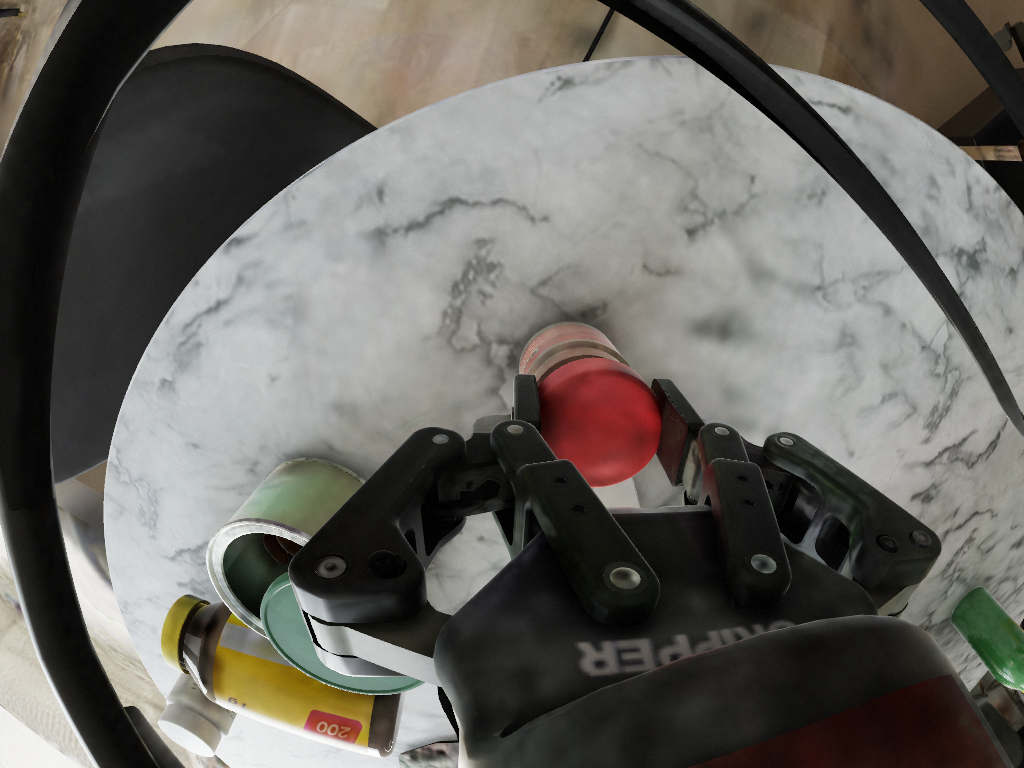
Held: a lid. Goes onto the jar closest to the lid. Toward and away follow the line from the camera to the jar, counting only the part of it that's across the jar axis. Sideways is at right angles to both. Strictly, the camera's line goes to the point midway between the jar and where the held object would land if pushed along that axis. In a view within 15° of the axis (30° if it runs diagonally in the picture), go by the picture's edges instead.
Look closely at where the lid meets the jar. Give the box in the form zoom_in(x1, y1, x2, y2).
zoom_in(460, 290, 670, 500)
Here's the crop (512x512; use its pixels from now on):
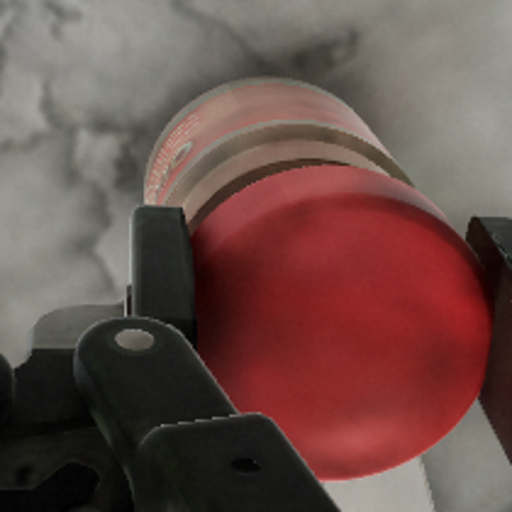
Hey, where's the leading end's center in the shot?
(322, 310)
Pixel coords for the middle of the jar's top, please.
(307, 288)
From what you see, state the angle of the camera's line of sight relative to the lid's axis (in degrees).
29°
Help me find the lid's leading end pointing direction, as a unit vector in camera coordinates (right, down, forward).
[-0.03, -0.39, 0.92]
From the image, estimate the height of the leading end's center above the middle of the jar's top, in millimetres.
10.5 mm
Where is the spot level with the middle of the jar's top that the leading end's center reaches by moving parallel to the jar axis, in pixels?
(313, 282)
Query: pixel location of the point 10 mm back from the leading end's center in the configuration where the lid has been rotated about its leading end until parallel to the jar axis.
(332, 340)
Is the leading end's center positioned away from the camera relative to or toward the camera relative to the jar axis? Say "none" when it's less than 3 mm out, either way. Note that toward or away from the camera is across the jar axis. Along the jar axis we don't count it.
none
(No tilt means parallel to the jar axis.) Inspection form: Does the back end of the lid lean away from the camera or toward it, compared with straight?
The back end leans 4° away from the camera.
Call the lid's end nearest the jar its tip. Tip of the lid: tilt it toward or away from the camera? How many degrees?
Away, 4°
